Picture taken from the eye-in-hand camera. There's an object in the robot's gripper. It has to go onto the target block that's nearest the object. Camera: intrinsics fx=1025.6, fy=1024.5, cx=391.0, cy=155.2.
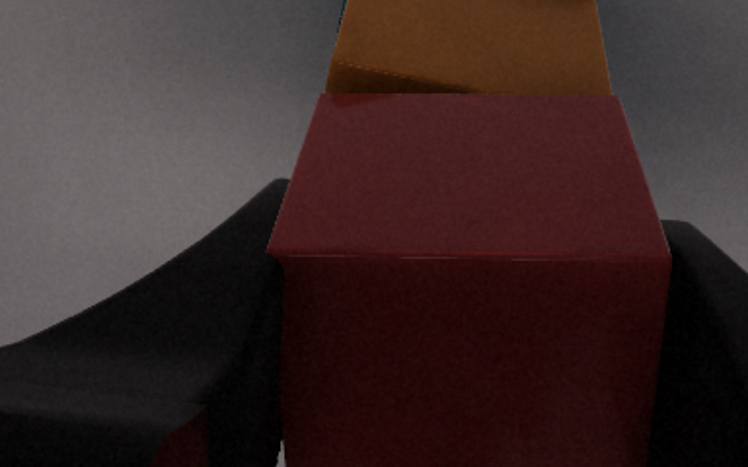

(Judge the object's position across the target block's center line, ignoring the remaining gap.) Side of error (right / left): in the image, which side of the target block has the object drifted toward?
Right

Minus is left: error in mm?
3 mm

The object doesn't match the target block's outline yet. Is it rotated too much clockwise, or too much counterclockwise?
It's rotated too much counterclockwise.

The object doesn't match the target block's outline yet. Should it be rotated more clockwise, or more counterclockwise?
It should be rotated more clockwise.

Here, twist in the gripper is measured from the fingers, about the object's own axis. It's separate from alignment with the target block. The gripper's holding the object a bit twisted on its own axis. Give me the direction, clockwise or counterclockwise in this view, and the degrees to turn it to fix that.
Clockwise, 6°

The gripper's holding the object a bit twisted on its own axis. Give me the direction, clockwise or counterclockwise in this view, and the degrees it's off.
Counterclockwise, 6°

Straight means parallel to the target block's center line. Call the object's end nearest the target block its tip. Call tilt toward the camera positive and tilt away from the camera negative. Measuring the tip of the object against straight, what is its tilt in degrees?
-8°
